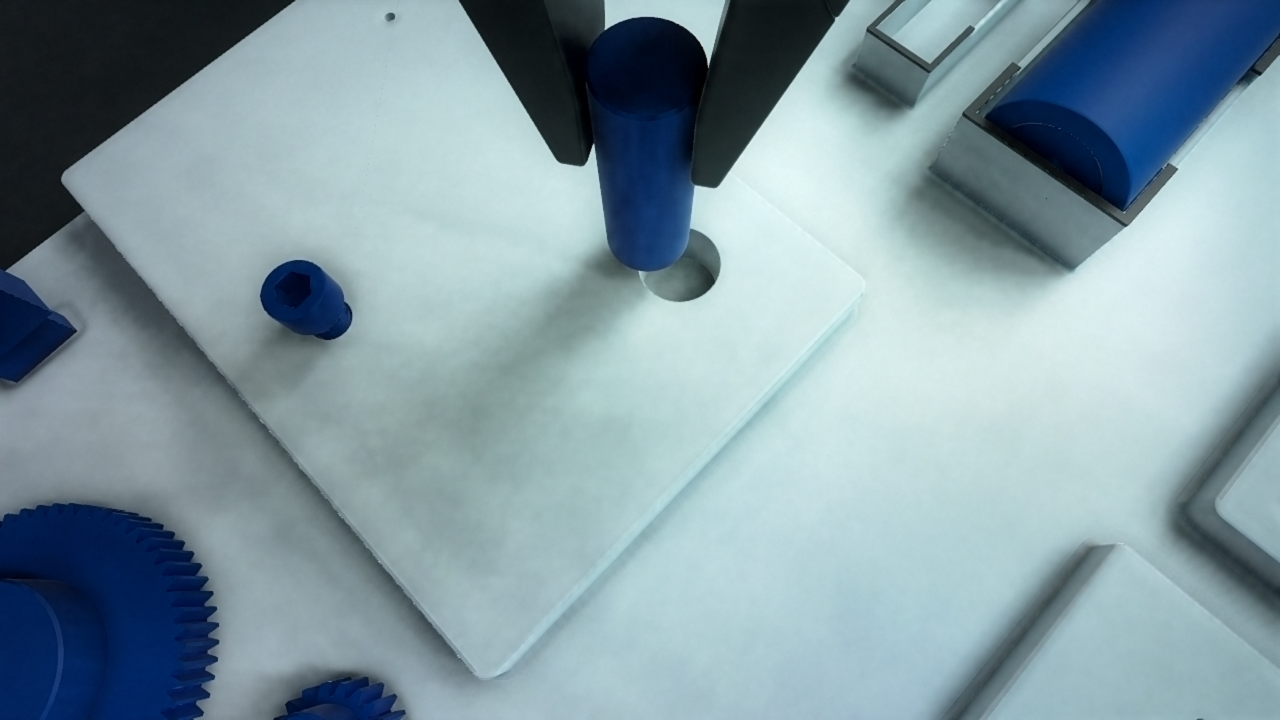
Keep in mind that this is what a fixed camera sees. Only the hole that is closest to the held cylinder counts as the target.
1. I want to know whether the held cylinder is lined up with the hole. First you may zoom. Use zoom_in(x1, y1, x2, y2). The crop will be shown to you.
zoom_in(540, 30, 890, 380)
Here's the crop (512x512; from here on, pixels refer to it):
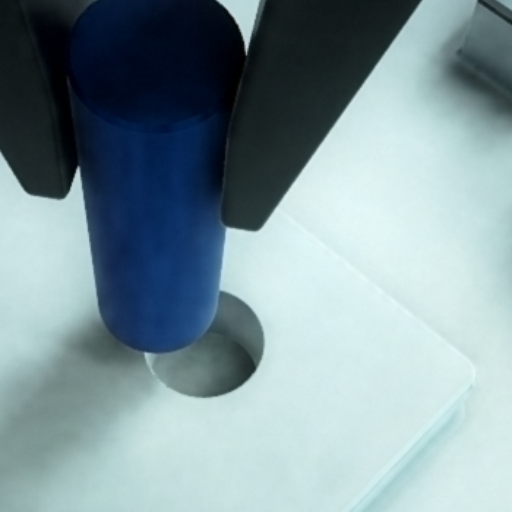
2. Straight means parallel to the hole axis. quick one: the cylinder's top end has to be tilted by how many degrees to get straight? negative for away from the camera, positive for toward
-2°
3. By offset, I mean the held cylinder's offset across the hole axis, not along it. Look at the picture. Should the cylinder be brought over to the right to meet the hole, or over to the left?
right
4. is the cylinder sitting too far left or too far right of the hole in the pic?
too far left
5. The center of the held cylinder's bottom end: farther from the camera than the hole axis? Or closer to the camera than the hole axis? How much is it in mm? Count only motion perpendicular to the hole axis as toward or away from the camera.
farther, 2.7 mm
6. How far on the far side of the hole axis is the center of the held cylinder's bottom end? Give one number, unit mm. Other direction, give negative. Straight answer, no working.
+2.7
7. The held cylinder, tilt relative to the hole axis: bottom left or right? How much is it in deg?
left, 2°
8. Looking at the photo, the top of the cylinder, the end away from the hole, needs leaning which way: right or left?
left
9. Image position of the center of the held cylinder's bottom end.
(157, 299)
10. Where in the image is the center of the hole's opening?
(203, 341)
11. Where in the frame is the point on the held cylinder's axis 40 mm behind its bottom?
(155, 115)
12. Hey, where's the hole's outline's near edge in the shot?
(206, 397)
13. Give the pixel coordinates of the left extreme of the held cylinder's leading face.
(97, 301)
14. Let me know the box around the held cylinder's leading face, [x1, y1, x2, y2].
[97, 245, 217, 355]
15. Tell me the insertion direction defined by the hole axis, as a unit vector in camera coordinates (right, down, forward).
[0.05, 0.32, 0.95]
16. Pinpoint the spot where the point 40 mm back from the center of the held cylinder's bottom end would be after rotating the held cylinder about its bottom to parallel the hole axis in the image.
(140, 101)
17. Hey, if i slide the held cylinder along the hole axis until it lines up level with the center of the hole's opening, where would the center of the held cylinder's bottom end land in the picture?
(160, 326)
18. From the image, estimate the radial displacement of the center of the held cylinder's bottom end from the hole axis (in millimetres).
6.6 mm
